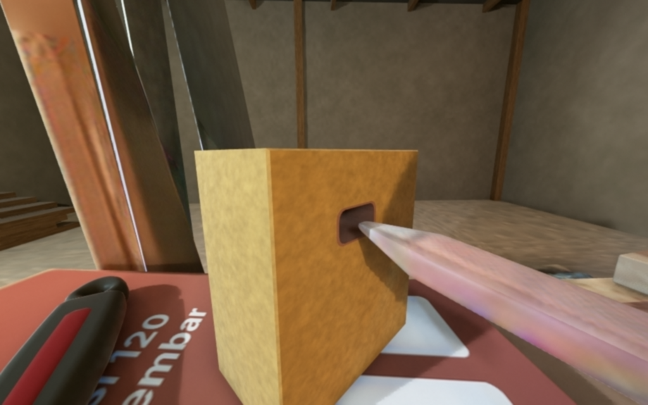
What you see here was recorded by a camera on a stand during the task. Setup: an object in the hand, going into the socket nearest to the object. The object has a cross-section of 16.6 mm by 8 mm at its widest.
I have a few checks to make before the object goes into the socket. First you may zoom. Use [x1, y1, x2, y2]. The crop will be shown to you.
[280, 70, 610, 400]
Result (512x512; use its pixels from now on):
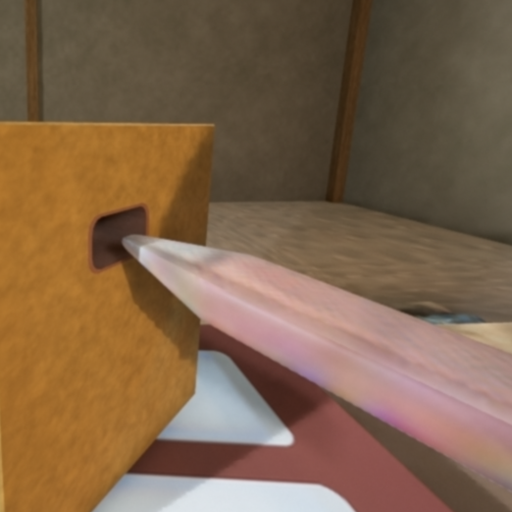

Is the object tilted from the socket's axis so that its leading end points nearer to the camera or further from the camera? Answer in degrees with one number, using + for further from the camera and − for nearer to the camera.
1

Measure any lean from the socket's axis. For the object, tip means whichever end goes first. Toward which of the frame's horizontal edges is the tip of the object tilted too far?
Toward the top edge

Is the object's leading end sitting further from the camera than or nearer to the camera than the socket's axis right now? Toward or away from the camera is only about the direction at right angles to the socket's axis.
Nearer
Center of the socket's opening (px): (121, 236)
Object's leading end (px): (125, 238)
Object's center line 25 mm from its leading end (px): (247, 294)
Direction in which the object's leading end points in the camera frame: [-0.66, -0.29, 0.69]
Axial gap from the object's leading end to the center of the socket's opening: 3 mm
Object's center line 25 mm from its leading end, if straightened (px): (255, 269)
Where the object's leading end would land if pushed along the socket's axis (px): (115, 236)
